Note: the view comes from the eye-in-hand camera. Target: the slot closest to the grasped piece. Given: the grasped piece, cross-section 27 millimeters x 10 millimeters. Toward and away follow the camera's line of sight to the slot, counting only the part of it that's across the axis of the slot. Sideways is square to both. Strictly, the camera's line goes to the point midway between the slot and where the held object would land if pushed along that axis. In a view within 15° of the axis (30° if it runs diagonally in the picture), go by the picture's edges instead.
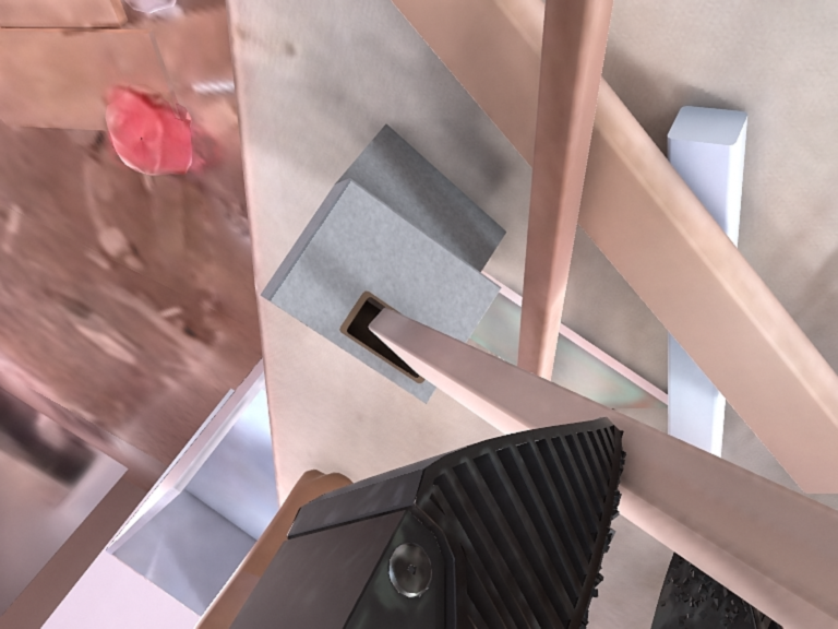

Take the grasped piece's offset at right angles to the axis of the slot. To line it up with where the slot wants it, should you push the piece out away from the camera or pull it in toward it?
Pull in
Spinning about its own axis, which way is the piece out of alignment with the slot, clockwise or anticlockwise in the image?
It's out clockwise.
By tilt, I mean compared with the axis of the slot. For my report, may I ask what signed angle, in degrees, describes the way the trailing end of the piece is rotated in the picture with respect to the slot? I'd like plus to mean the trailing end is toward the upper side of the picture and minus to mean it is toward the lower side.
-2°
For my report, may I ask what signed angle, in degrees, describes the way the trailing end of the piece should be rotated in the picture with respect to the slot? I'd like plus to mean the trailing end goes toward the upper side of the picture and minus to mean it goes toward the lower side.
+2°
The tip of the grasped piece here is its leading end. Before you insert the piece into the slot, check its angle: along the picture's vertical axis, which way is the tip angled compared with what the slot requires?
Up
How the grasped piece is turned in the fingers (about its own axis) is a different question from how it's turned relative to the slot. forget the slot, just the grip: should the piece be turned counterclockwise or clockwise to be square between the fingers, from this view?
clockwise
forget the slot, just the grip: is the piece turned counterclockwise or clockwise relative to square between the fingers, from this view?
counterclockwise
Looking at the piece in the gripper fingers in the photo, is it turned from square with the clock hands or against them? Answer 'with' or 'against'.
against
